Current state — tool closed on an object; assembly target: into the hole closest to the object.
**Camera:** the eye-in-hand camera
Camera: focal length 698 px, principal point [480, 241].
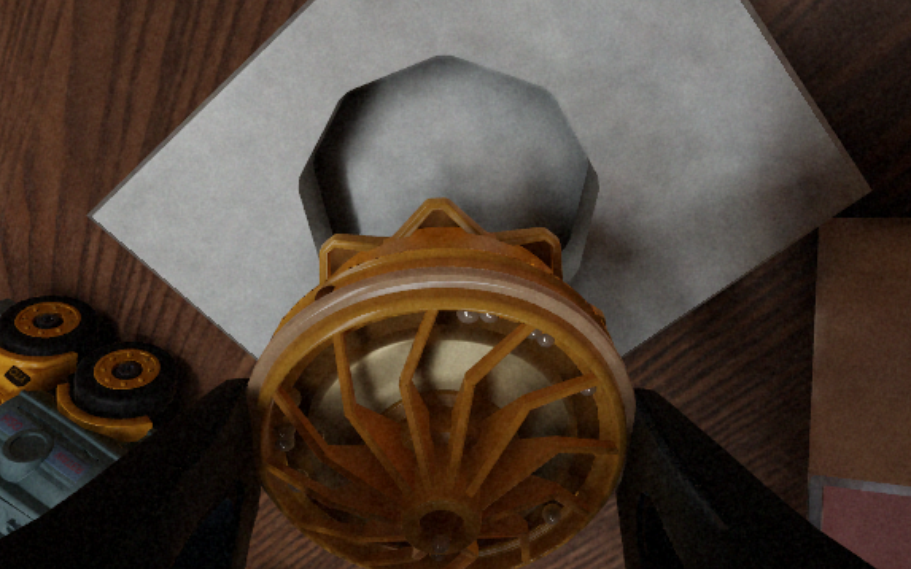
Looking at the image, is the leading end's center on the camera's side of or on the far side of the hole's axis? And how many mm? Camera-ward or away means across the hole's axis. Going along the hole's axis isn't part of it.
Far side, 16 mm
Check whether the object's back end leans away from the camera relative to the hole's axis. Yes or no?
Yes
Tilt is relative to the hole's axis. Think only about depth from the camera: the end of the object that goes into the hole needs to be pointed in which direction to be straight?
Away from the camera
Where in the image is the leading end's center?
[444, 343]
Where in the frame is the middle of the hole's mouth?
[449, 208]
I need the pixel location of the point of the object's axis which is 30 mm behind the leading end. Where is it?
[438, 487]
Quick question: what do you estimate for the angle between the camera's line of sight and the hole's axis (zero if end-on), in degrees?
22 deg
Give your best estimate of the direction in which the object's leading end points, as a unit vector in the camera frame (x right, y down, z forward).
[-0.02, -0.45, 0.89]
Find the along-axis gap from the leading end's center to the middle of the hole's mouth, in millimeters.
17 mm
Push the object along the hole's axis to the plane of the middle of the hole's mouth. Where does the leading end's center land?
[447, 291]
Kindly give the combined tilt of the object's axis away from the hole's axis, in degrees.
3 deg
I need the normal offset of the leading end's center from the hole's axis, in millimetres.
16 mm
